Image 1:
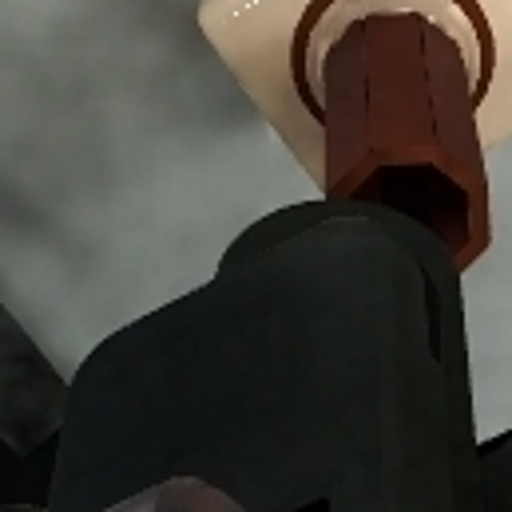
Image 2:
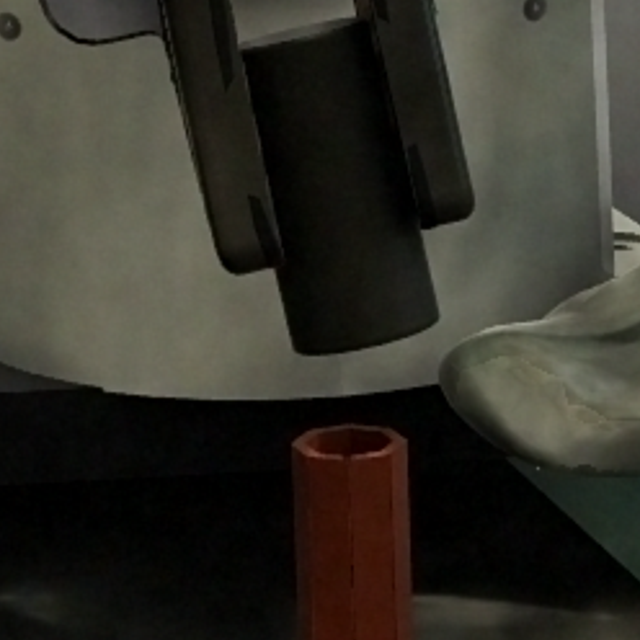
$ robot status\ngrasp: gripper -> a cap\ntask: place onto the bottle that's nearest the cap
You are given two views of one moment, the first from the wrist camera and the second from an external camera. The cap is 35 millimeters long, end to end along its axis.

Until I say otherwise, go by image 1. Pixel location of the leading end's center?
x=337, y=292
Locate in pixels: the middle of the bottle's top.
x=408, y=220
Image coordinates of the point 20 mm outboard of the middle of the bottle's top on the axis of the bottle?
x=421, y=362
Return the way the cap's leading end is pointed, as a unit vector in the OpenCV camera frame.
[0.04, -0.56, 0.83]
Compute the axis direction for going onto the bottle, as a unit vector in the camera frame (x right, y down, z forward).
[0.04, -0.37, 0.93]
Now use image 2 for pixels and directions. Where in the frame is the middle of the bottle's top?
x=349, y=442
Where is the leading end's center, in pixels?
x=367, y=335
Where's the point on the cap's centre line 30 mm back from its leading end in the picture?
x=306, y=73
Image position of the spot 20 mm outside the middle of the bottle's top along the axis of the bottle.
x=342, y=267
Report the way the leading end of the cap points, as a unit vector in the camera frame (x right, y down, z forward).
[0.22, 0.97, 0.11]
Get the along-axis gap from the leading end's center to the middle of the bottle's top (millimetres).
10.9 mm
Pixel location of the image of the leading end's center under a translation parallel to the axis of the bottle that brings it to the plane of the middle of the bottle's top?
x=370, y=428
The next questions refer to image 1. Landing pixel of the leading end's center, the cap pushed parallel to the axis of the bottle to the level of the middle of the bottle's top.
x=336, y=220
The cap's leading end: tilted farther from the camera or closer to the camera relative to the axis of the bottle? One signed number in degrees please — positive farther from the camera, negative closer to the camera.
-12
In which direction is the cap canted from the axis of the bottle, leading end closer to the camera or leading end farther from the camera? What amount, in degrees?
closer, 12°
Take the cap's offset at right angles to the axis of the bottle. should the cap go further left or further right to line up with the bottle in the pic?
further right
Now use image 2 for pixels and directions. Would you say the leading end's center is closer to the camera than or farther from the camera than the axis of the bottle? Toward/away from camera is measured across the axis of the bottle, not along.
farther
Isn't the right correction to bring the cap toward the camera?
Yes
